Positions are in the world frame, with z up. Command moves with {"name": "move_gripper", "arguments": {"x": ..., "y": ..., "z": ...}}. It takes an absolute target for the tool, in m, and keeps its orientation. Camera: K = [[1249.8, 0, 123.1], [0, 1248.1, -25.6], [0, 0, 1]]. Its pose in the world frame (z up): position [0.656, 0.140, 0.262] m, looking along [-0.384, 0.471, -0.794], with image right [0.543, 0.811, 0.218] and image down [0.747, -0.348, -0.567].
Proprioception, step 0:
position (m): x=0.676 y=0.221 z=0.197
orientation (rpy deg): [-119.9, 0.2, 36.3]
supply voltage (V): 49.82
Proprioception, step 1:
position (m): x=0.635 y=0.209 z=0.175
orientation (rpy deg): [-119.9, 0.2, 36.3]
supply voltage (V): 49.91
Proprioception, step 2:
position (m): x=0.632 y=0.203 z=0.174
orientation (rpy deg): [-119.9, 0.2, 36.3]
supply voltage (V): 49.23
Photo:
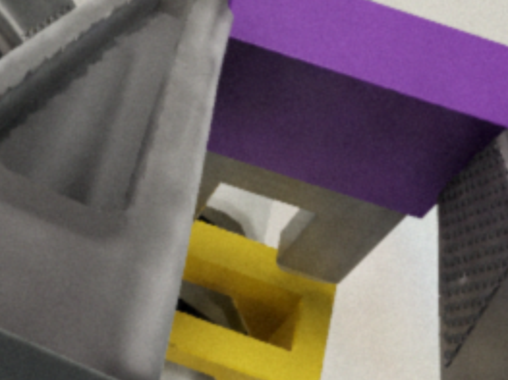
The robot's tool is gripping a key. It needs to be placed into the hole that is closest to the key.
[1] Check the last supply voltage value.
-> 49.23 V
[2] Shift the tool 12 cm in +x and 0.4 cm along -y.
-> {"name": "move_gripper", "arguments": {"x": 0.752, "y": 0.199, "z": 0.174}}
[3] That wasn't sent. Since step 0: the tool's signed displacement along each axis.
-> x=-0.044 y=-0.018 z=-0.023
